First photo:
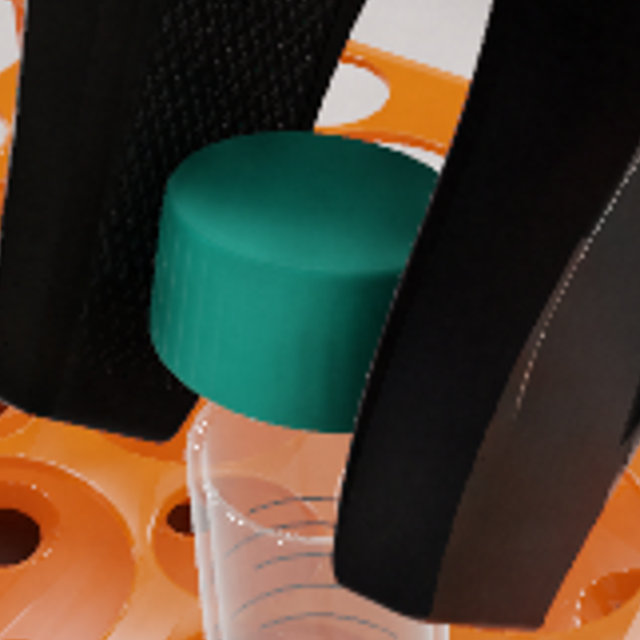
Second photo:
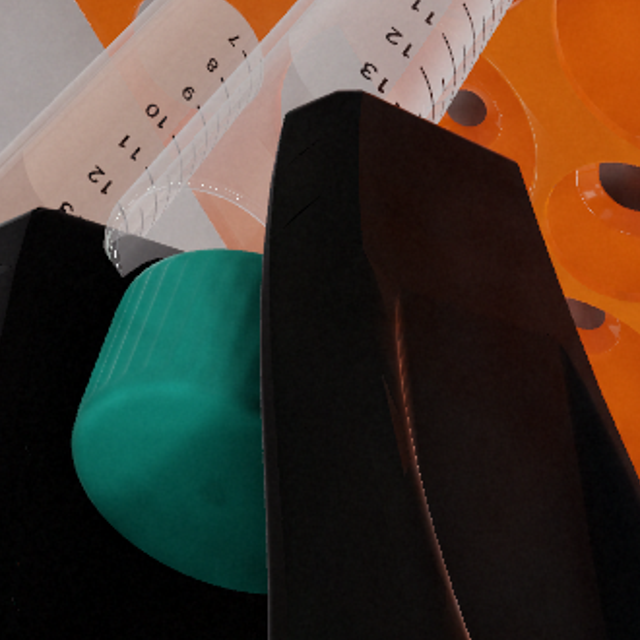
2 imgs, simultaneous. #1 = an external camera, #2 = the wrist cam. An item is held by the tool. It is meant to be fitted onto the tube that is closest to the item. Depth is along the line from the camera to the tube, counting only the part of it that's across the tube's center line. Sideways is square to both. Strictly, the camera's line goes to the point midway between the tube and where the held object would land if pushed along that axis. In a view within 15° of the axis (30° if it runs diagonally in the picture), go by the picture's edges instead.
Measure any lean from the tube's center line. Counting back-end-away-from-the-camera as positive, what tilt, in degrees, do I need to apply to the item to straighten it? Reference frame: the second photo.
-5.0 degrees

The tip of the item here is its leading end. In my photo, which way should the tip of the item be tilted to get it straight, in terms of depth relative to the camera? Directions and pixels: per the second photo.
Away from the camera

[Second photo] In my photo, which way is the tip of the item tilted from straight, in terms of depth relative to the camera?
Toward the camera

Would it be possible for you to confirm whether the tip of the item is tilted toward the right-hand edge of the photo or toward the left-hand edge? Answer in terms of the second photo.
It is tilted toward the left-hand edge.

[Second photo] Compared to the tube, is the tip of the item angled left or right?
Left.

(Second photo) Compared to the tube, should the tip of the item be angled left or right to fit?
Right.

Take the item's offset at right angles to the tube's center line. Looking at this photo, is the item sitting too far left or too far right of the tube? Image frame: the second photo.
It's sitting too far right.

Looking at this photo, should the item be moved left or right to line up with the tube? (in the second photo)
It should be moved left.
